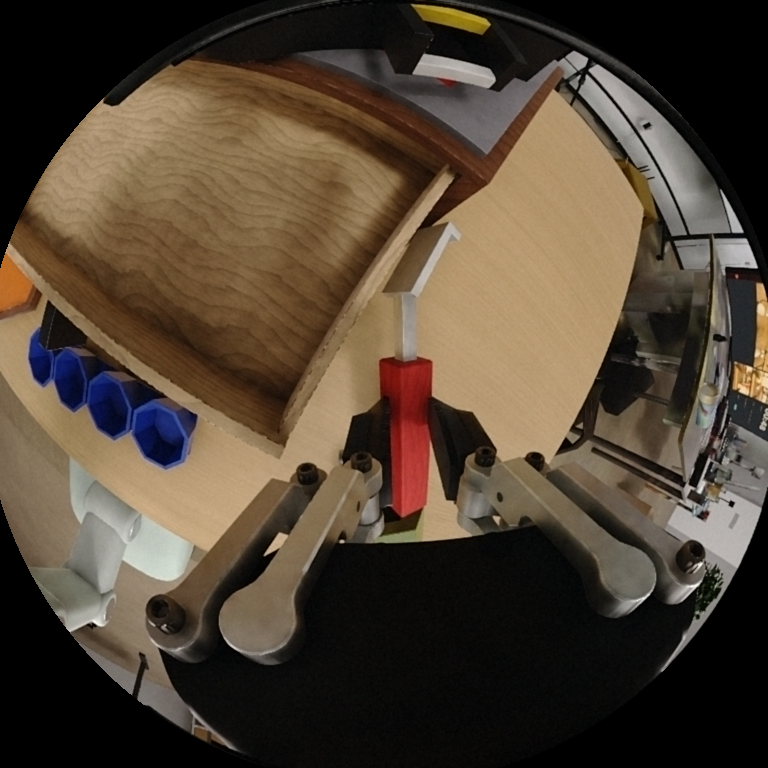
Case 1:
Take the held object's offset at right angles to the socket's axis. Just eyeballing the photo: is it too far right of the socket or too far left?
It's too far right.

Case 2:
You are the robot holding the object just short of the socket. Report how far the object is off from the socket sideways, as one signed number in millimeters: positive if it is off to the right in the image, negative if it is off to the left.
+11 mm

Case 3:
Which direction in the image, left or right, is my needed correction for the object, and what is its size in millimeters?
Left, 11 mm

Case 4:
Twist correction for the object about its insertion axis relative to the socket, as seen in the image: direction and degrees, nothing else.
clockwise 19°

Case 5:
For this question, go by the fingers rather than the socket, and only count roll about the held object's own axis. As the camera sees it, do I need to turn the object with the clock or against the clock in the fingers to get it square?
with

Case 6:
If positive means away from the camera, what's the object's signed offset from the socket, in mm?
-8 mm

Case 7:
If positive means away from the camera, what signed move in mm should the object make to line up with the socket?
+8 mm

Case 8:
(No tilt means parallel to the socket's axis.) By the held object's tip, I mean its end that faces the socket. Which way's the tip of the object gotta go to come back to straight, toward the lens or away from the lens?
Toward

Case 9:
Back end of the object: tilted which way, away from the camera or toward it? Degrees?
Toward the camera, 6°
